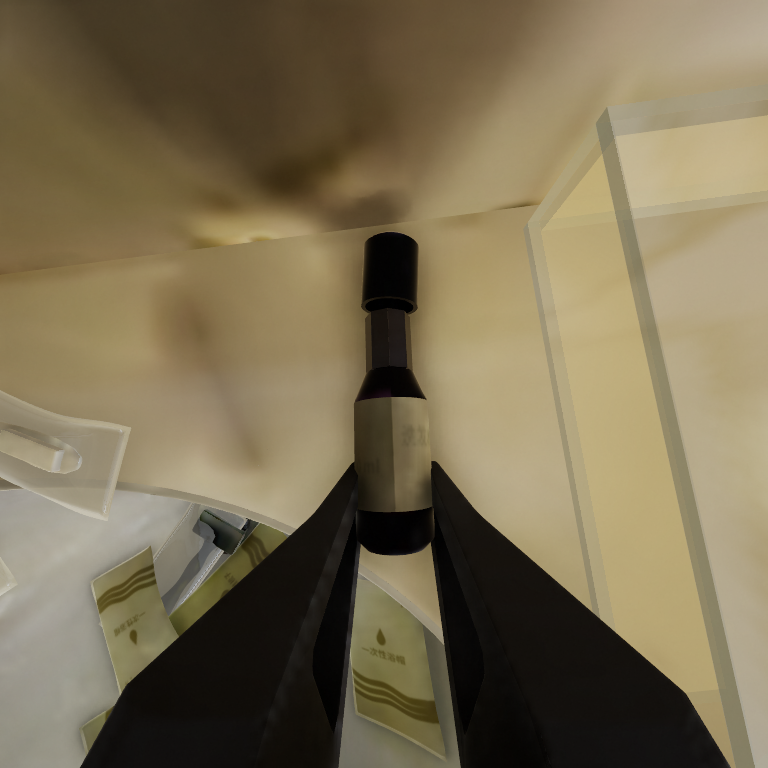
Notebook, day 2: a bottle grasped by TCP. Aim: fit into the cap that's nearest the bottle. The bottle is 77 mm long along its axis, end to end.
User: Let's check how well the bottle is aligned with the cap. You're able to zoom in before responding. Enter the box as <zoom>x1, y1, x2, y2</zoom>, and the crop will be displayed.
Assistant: <zoom>280, 290, 480, 490</zoom>
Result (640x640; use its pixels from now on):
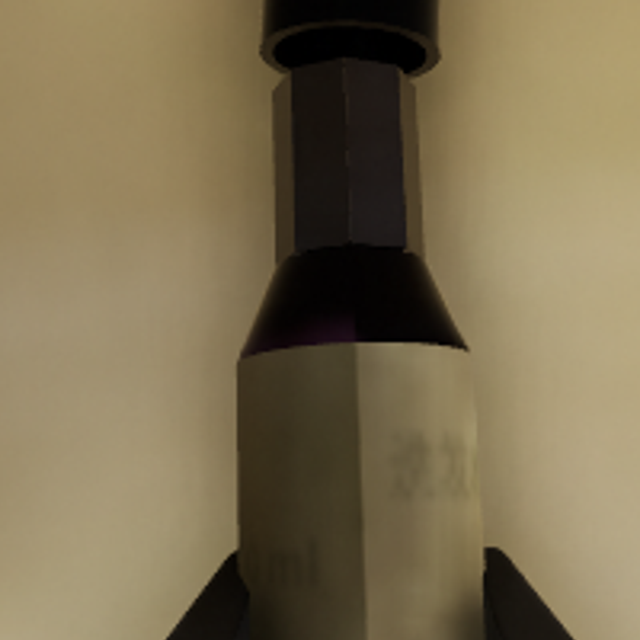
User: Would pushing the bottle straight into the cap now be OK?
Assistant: Not yet. Swing the bottle's rear end 3.6° left and 6.1° to the far side, pivoting on its leading end. Then guide it straight in.
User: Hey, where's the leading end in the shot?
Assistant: (343, 89)
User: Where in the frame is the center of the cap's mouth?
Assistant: (349, 56)
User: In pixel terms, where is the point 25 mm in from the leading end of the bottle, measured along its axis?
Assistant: (351, 300)
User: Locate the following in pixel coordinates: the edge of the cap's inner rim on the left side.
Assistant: (272, 53)
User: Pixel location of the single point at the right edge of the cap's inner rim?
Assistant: (427, 58)
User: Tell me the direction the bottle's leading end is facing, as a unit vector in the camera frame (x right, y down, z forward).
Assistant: [-0.03, -0.98, 0.22]
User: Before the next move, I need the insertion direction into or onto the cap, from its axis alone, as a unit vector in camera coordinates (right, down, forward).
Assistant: [0.03, -0.99, 0.11]
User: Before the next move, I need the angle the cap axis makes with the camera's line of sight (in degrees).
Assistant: 69.6
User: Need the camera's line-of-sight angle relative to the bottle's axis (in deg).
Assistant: 65.4
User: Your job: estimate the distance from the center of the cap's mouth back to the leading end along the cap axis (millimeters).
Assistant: 4.2
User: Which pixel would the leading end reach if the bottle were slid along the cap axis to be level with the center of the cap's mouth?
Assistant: (345, 54)
